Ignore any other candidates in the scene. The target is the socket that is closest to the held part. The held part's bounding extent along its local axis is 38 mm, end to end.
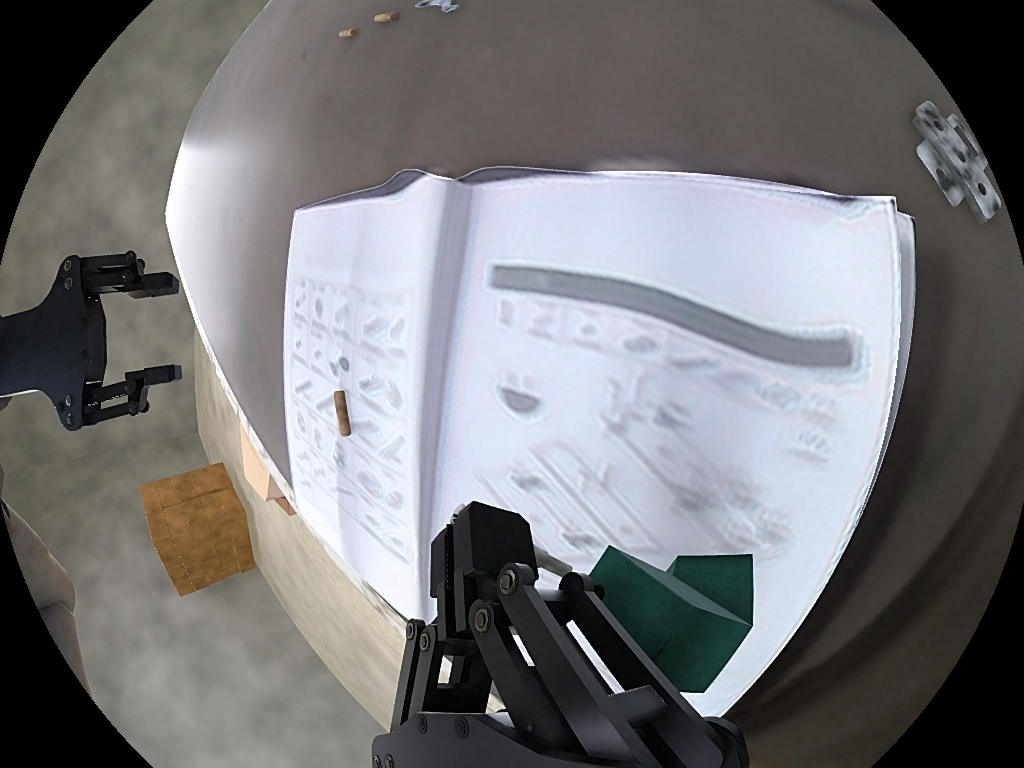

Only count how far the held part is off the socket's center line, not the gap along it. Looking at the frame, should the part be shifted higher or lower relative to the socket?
Lower
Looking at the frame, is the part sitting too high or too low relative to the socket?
Too high
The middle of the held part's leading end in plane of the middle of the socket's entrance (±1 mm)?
no
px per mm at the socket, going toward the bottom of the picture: 3.4
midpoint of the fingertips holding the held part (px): [476, 508]
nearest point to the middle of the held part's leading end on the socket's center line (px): [573, 587]
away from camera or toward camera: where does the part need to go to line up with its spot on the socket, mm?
toward camera, 6 mm
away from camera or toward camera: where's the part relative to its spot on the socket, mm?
away from camera, 6 mm
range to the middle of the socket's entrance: 11.1 cm
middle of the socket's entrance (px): [595, 596]
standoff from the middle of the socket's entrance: 9 mm
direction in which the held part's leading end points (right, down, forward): [0.81, 0.57, 0.18]
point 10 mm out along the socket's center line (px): [569, 586]
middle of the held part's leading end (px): [567, 571]
